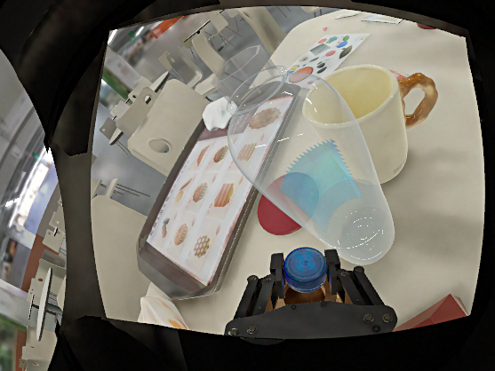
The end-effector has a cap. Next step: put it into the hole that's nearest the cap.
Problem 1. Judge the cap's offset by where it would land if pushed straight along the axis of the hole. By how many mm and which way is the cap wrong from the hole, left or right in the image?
2 mm right

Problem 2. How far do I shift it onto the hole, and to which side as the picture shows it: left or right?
2 mm to the left

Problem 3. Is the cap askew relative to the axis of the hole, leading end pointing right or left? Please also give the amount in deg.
0.7° left

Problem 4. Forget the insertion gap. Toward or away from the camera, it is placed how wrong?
Too far away from the camera

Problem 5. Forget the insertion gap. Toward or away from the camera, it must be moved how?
Toward the camera
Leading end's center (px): (305, 275)
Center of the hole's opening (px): (304, 294)
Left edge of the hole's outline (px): (282, 295)
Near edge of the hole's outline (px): (305, 313)
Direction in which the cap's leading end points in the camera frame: [0.06, 0.76, 0.65]
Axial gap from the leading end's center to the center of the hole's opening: 7 mm
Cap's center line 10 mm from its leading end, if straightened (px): (305, 269)
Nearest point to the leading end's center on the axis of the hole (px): (303, 290)
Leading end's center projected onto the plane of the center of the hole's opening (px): (305, 278)
